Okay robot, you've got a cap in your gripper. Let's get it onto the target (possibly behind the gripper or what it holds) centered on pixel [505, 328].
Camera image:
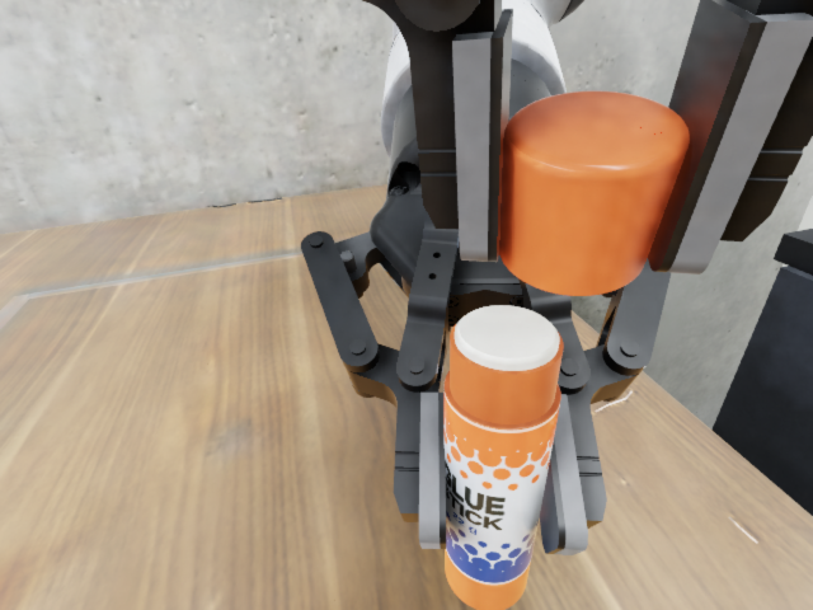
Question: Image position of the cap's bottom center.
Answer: (569, 246)
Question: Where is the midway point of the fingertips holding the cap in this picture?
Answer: (576, 210)
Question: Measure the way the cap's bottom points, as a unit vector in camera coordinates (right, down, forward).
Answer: [0.12, 0.68, 0.73]
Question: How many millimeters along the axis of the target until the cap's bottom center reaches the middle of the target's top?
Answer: 19.5 mm
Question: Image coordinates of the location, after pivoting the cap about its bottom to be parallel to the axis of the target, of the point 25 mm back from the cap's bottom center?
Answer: (589, 107)
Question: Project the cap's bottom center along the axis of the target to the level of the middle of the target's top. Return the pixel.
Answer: (556, 329)
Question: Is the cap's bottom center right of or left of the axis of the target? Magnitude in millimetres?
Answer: Right, 10.8 mm
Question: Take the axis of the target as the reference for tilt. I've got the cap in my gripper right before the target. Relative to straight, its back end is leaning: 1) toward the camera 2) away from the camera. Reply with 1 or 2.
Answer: 1
